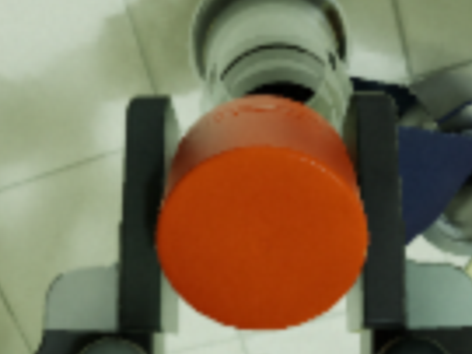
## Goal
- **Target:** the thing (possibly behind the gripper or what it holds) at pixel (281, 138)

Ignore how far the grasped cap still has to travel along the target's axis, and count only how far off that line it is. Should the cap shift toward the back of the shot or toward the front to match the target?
Toward the front

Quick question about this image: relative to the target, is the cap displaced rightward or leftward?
It's displaced leftward.

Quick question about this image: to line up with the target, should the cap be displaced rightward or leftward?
It should be displaced rightward.

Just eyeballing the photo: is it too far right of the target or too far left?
It's too far left.
